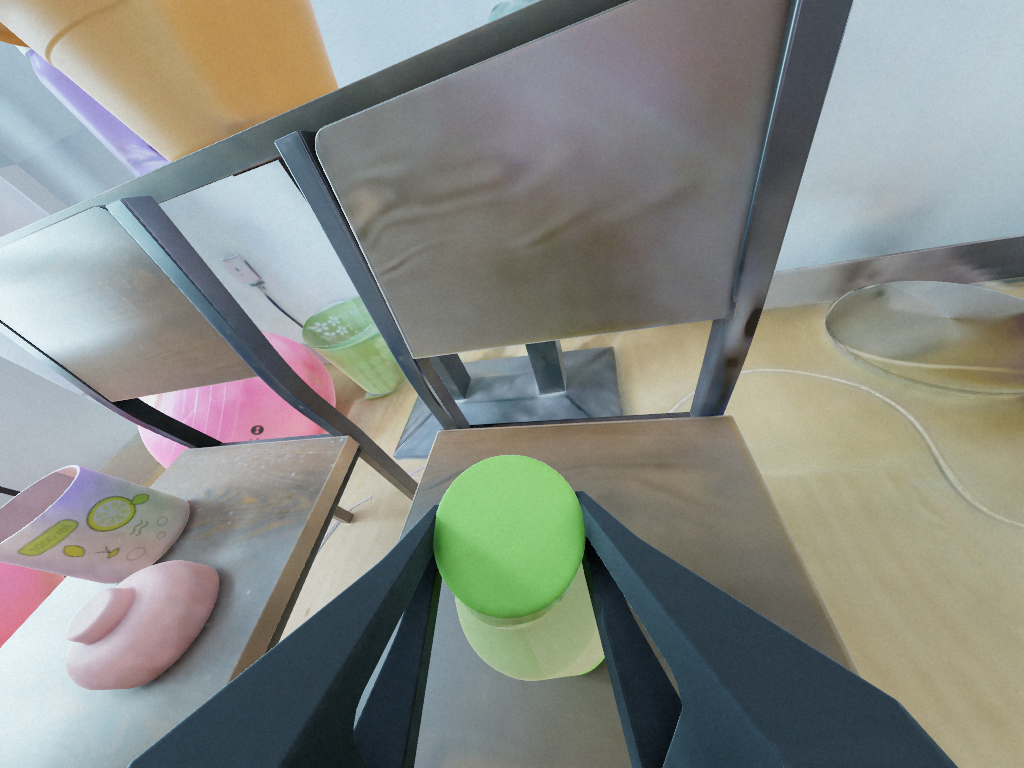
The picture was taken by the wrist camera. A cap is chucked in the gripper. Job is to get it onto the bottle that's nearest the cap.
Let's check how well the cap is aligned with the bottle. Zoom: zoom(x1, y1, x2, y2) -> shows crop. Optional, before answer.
zoom(360, 400, 650, 690)
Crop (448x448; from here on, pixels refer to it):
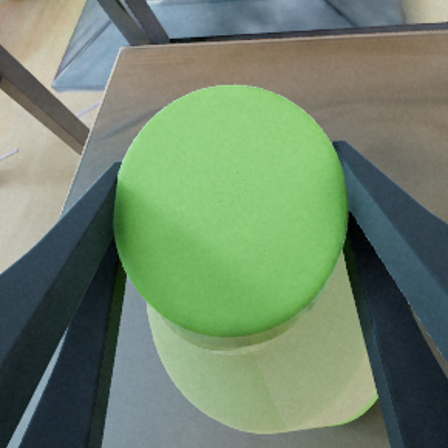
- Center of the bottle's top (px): (223, 242)
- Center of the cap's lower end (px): (234, 218)
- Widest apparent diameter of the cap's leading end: 225 px
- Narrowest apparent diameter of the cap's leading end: 203 px
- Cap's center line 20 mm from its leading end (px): (229, 190)
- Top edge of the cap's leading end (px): (234, 122)
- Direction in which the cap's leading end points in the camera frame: [0.05, 0.68, 0.73]
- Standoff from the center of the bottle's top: 6 mm
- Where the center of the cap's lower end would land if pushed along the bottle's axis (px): (240, 225)
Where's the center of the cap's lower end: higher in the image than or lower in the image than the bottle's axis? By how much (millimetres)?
Higher, 3 mm
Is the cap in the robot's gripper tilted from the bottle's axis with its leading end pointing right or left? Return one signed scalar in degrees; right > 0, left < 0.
-12.2
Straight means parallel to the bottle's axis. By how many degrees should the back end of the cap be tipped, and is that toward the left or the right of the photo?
12.2°, toward the left.
